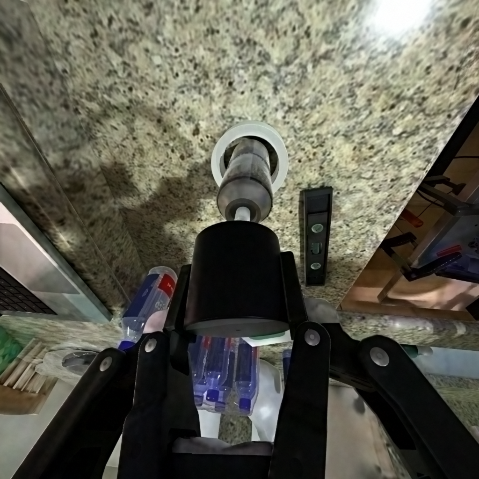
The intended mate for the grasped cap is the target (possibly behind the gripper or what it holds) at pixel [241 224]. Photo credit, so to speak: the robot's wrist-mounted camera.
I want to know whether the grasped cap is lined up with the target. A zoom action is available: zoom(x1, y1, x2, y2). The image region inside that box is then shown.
zoom(160, 160, 330, 330)
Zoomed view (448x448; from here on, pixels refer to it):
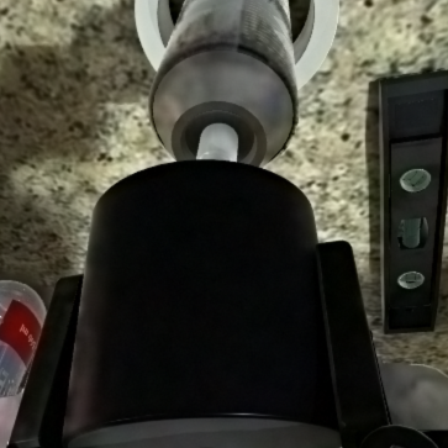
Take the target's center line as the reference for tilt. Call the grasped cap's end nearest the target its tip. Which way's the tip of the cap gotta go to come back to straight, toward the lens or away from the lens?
Away
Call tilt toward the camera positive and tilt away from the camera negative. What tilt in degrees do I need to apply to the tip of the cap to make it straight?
-14.7°
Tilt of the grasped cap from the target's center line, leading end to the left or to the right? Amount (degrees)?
7.7° left
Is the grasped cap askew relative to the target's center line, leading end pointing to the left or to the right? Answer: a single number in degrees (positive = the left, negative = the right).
7.7
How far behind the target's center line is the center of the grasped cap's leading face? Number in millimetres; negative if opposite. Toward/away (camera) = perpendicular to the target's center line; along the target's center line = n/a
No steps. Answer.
-6
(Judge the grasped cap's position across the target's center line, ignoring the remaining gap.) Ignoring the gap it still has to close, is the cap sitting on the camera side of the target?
Yes
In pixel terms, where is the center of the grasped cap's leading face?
(203,229)
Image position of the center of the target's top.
(215,170)
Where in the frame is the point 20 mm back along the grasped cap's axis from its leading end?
(204,309)
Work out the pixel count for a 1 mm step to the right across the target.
3.4
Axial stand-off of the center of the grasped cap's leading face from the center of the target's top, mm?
32 mm
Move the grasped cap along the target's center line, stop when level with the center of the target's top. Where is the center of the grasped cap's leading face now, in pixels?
(214,153)
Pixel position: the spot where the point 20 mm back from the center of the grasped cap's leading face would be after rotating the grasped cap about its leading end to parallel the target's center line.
(193,295)
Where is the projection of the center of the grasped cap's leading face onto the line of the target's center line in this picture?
(204,247)
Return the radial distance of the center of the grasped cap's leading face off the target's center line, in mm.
6
